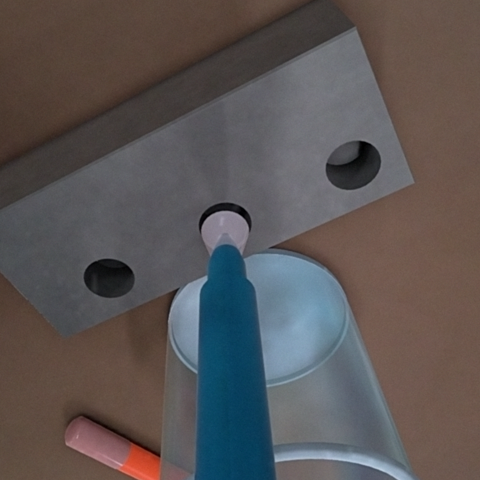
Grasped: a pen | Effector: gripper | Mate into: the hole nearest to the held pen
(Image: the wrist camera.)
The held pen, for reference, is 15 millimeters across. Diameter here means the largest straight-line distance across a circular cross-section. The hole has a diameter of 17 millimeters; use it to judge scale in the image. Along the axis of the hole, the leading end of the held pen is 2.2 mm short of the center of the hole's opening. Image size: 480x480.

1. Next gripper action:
Swing the pen's back end 4 degrees away from the viewer, pivoting on its leading end. Then push it straight in.

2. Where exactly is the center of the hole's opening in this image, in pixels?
(225, 225)

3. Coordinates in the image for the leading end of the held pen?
(225, 228)

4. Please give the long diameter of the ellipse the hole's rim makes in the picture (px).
53

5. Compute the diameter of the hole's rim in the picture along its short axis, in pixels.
44

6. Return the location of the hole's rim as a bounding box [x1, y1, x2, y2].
[198, 202, 251, 246]

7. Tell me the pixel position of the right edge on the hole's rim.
(251, 222)

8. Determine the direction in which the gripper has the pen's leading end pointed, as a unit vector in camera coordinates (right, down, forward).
[-0.02, -0.50, 0.87]

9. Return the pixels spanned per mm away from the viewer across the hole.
2.6

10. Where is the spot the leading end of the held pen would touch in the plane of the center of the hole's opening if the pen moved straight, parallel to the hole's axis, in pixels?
(224, 224)
